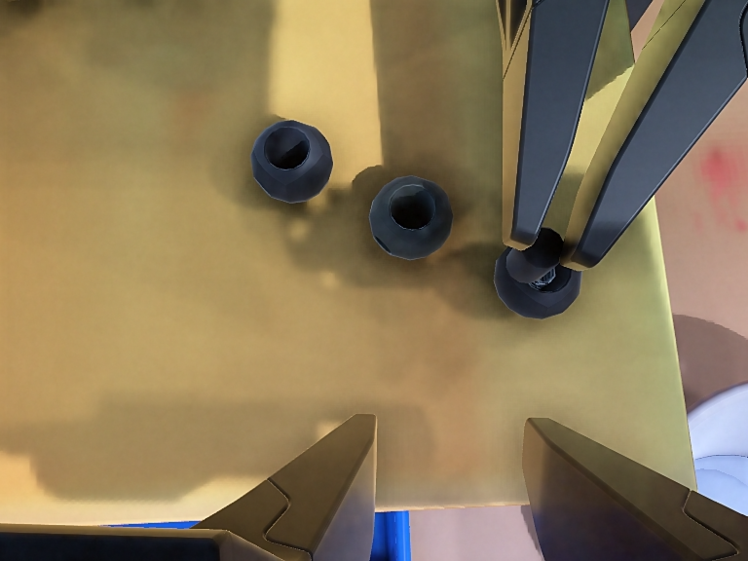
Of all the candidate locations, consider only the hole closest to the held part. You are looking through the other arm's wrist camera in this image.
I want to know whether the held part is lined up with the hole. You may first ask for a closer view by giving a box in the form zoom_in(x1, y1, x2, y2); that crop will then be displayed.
zoom_in(440, 160, 620, 340)
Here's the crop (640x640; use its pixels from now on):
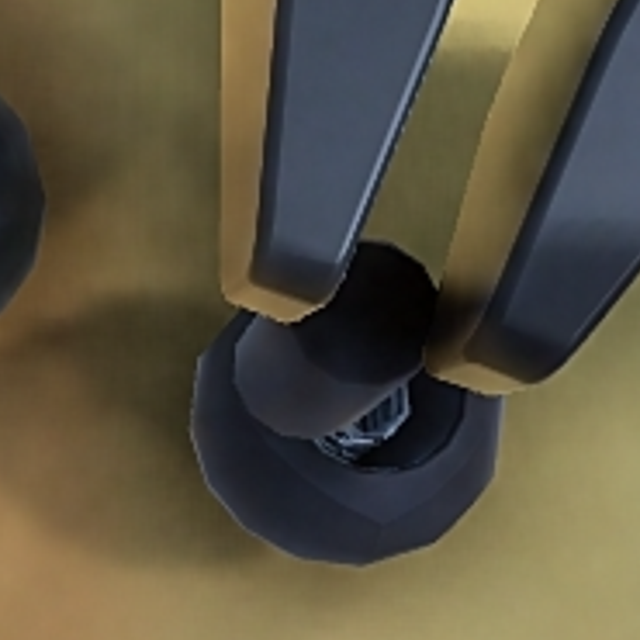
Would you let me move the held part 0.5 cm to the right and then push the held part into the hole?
Yes. It's already straight, so go ahead.
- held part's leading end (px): x=301, y=372
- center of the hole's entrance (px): x=377, y=388
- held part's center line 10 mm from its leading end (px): x=351, y=323
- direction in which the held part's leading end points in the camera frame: [0.00, 0.22, 0.98]
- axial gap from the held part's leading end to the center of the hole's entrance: 0.3 cm
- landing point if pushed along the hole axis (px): x=290, y=382
